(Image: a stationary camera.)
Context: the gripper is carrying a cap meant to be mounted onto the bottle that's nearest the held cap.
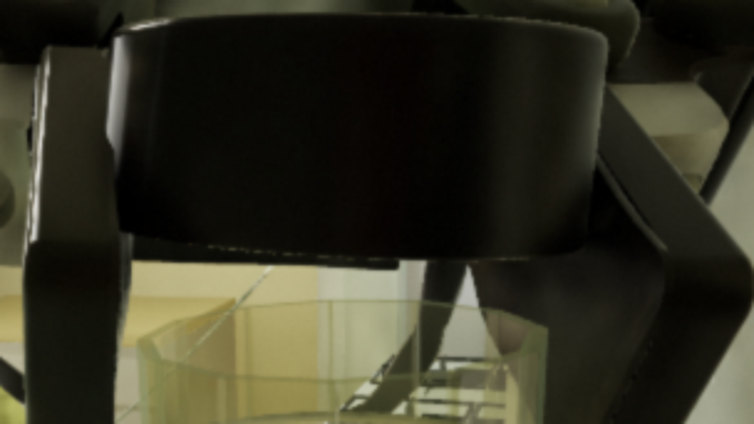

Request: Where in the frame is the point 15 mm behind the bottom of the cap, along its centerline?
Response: (344, 47)
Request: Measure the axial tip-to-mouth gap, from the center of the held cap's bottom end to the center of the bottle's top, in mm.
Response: 8.9 mm
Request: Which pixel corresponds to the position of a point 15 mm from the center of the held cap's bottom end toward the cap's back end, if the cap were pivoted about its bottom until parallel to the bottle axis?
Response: (325, 48)
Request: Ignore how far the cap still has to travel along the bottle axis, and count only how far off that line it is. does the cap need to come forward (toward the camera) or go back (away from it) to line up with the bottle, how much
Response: forward, 1.9 mm
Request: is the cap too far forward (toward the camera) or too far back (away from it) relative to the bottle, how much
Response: too far back, 1.9 mm
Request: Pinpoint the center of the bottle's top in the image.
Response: (331, 333)
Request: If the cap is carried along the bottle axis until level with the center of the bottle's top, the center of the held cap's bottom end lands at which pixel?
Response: (327, 329)
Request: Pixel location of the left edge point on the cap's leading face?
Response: (99, 218)
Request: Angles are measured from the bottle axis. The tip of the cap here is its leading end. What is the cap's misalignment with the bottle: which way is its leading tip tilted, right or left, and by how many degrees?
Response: Left, 6 degrees
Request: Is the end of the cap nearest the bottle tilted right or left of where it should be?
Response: left
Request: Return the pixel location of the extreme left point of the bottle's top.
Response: (137, 338)
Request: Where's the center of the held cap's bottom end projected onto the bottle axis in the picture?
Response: (330, 231)
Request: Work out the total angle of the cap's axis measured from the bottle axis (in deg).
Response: 6 deg
